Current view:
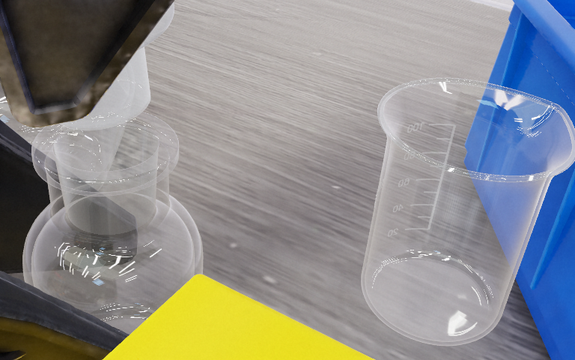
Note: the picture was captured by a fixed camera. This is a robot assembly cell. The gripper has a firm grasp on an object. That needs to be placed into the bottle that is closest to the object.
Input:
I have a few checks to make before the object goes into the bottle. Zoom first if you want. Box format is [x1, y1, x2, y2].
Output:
[0, 30, 190, 220]
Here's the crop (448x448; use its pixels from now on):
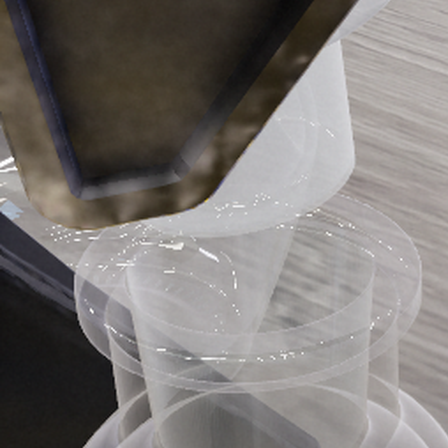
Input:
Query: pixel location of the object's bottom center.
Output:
x=242, y=174
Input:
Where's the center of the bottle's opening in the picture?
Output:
x=249, y=262
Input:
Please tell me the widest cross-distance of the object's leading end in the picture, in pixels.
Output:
235
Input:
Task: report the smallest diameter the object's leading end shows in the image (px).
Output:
112
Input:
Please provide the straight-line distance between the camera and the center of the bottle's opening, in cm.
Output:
16.5 cm
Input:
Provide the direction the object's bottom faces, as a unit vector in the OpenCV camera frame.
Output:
[0.07, 0.79, 0.61]
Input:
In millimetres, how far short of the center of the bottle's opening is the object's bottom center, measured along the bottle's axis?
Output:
10 mm
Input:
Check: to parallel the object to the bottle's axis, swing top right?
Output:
Yes
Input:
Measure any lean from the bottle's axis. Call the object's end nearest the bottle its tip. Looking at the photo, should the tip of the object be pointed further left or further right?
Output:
It should be pointed further left.
